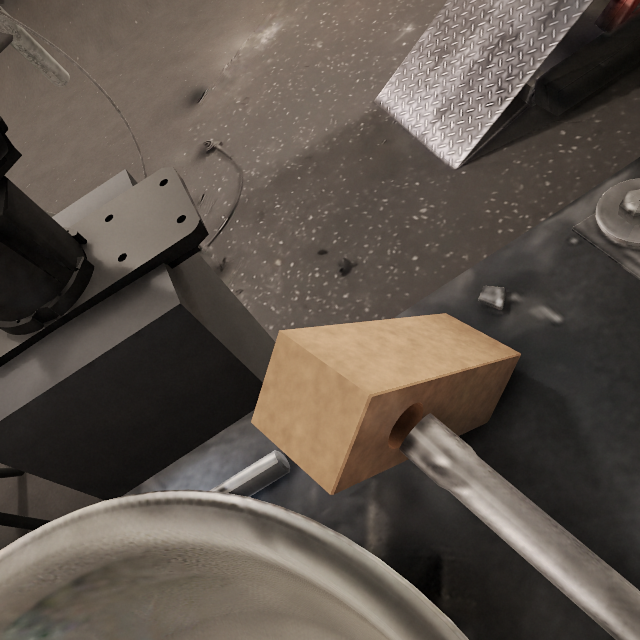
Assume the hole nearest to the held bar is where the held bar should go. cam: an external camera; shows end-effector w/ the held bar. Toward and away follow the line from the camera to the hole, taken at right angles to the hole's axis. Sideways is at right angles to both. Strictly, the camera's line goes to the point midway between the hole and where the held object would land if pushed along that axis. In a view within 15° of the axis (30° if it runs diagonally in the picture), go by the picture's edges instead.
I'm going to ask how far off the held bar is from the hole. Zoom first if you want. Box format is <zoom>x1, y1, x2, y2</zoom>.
<zoom>320, 340, 590, 610</zoom>
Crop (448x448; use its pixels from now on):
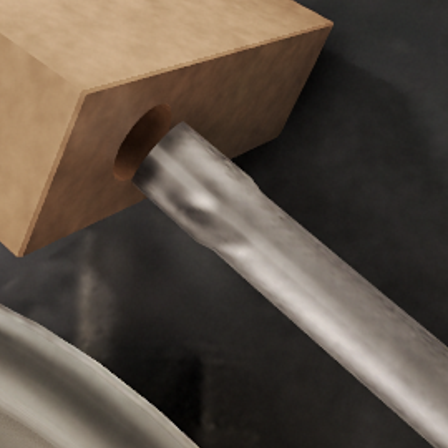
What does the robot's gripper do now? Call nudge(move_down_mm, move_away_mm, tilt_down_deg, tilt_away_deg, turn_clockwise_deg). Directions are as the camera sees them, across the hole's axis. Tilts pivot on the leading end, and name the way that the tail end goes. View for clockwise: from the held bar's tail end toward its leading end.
nudge(0.1, 0.5, -5, -12, 0)
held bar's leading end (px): (158,153)
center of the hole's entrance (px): (144,144)
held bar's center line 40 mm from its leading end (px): (374,341)
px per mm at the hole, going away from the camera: 2.3
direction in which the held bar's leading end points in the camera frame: [-0.70, -0.59, 0.41]
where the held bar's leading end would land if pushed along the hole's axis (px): (143,142)
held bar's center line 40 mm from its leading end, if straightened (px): (390,321)
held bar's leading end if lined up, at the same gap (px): (158,154)
